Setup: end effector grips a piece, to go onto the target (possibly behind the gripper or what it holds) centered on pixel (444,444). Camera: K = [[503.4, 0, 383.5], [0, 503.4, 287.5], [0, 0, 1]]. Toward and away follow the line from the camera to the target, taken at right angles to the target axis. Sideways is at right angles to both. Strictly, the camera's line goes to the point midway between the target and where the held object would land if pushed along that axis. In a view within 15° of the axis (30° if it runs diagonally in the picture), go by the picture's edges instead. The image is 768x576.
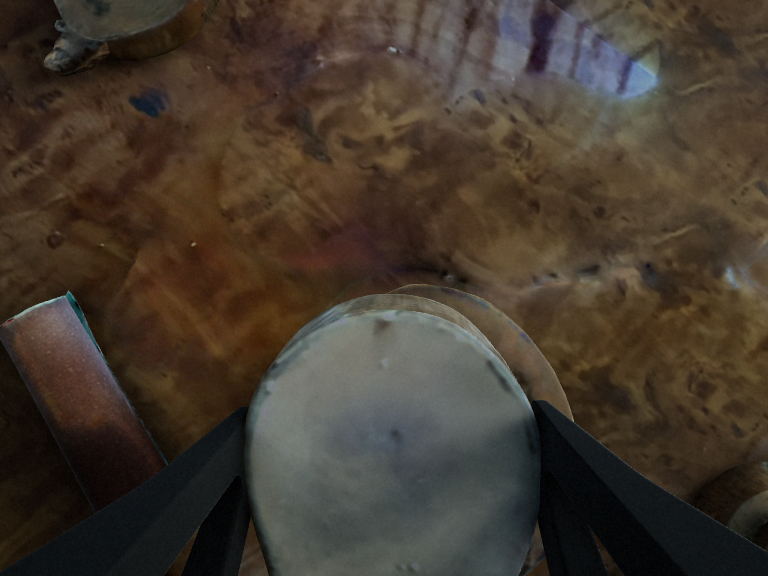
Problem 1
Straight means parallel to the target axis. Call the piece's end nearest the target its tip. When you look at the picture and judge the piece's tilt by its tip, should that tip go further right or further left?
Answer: The tip should go further left.

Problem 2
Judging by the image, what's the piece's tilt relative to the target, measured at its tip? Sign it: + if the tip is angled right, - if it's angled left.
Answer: 6°

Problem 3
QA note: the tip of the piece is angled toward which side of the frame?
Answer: Right

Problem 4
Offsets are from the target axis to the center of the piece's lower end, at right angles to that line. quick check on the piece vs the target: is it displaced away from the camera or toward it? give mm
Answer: toward the camera, 5.8 mm

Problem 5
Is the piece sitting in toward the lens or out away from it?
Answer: in

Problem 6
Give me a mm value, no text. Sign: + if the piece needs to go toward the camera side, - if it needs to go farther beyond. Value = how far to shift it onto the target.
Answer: -5.8

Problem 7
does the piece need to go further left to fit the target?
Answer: no

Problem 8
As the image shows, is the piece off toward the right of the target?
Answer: No

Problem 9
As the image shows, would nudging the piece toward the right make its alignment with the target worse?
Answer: No
